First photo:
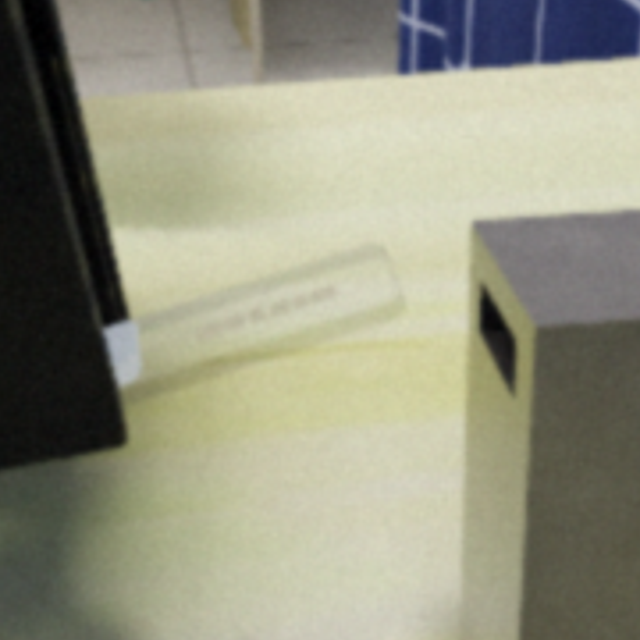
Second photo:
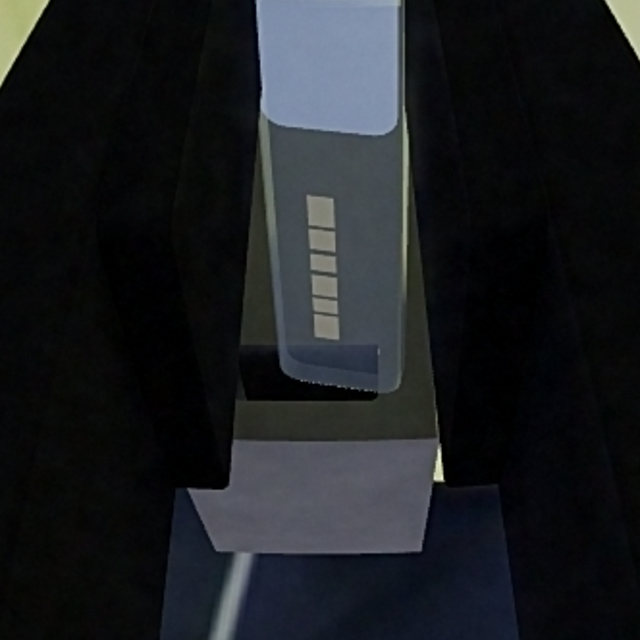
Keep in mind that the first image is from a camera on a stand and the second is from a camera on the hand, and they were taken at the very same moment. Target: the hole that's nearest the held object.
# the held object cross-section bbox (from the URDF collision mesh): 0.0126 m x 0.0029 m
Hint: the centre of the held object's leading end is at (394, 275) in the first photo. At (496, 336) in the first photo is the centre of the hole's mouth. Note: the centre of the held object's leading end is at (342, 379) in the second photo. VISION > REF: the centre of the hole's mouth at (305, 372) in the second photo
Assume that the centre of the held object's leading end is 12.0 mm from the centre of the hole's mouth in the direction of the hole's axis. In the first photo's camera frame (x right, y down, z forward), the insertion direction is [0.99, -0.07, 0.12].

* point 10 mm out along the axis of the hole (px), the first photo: (417, 343)
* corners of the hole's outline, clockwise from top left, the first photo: (481, 278), (516, 341), (514, 400), (479, 332)
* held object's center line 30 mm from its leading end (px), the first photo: (162, 349)
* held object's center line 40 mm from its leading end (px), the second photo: (330, 42)
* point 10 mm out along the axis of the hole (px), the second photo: (300, 331)
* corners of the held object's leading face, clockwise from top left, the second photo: (288, 361), (403, 377), (398, 396), (281, 379)
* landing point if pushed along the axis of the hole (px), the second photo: (344, 425)
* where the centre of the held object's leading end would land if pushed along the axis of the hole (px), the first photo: (489, 268)
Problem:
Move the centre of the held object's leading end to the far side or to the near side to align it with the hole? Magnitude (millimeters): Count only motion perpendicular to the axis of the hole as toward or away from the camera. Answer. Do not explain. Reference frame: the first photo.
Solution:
near side, 0.9 mm
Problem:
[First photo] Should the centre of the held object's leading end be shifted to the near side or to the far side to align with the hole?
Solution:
near side
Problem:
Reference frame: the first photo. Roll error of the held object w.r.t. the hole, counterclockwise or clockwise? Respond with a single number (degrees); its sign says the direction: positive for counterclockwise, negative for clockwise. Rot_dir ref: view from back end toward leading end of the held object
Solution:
-13
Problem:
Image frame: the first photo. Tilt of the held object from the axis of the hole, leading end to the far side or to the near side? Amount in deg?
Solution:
near side, 7°
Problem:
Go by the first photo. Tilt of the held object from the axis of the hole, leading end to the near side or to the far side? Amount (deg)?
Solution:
near side, 7°
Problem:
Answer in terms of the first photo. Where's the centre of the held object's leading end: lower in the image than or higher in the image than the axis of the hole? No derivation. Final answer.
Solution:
higher
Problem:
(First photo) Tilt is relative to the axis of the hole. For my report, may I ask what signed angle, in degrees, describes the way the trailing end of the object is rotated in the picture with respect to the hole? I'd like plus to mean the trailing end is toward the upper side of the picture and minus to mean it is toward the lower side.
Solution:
-14°
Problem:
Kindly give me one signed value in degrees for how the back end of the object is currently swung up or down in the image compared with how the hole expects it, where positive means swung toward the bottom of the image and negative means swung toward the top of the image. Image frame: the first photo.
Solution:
+14°
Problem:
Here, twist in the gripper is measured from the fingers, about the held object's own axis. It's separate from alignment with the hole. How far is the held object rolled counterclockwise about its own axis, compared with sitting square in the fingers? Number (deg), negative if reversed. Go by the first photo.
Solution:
-14
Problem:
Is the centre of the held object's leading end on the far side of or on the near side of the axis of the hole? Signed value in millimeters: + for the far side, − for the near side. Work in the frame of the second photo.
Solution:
-7.5
